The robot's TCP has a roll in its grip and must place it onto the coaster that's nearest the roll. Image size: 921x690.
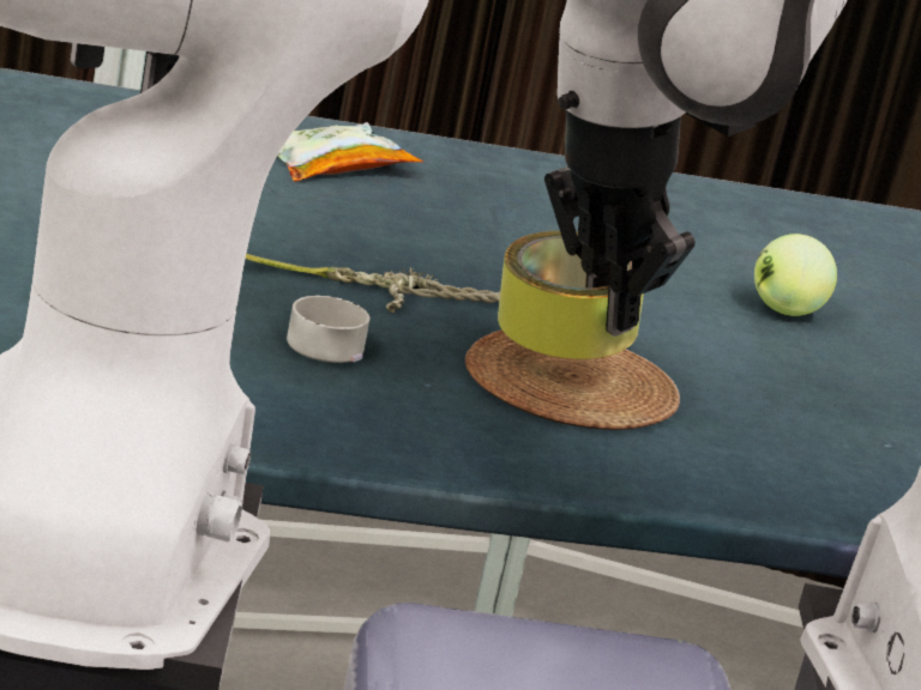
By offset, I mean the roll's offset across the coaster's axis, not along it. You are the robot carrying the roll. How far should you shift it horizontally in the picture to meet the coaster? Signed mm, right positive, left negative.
+11.4 mm
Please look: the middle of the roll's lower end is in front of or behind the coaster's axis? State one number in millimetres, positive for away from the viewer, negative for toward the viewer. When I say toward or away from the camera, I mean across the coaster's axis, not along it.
16.5
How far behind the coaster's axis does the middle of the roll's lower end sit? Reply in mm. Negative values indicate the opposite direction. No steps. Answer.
16.5
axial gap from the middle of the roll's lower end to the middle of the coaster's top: 29.6 mm
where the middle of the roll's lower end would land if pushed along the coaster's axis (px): [559, 361]
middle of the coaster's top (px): [572, 373]
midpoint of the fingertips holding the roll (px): [611, 315]
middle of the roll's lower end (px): [567, 324]
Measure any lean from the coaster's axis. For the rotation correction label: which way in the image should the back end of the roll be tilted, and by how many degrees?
Right, 5.0°
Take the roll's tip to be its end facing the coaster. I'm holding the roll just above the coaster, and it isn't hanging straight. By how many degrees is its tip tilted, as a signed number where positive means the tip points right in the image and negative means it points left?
5.0°
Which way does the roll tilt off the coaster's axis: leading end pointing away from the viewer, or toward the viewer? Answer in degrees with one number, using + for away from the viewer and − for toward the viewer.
6.6
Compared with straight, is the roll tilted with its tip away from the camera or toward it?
It's tilted with its tip away from the camera.
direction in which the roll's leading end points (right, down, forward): [-0.09, 0.87, 0.49]
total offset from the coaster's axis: 20.1 mm
